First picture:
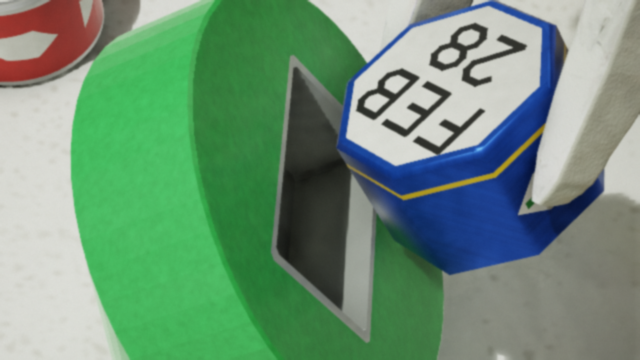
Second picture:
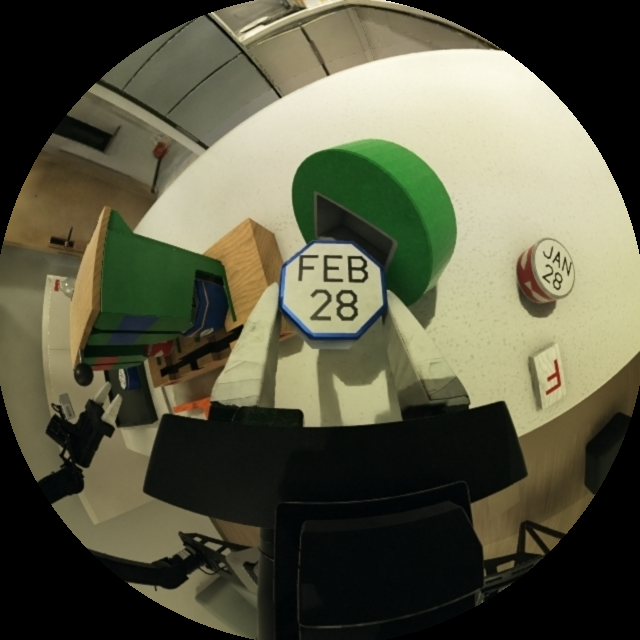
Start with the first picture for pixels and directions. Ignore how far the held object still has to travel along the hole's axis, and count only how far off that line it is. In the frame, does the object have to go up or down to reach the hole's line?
It has to go down in the frame.

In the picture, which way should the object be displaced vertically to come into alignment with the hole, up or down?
Down

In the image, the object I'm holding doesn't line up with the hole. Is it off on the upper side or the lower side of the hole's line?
upper

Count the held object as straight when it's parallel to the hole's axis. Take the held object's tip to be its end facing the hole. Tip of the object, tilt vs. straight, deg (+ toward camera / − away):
5°

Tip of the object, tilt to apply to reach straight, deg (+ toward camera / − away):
-5°

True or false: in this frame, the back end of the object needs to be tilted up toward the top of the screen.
True

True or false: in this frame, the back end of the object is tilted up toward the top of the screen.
False

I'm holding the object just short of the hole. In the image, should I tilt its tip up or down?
Down

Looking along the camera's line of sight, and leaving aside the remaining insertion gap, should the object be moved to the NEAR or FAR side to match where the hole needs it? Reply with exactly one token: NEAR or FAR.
NEAR

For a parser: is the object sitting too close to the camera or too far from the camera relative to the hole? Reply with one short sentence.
It is too far from the camera.

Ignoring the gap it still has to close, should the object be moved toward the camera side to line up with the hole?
Yes

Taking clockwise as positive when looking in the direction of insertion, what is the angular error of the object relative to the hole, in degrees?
7°

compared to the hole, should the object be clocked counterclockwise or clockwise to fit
counterclockwise
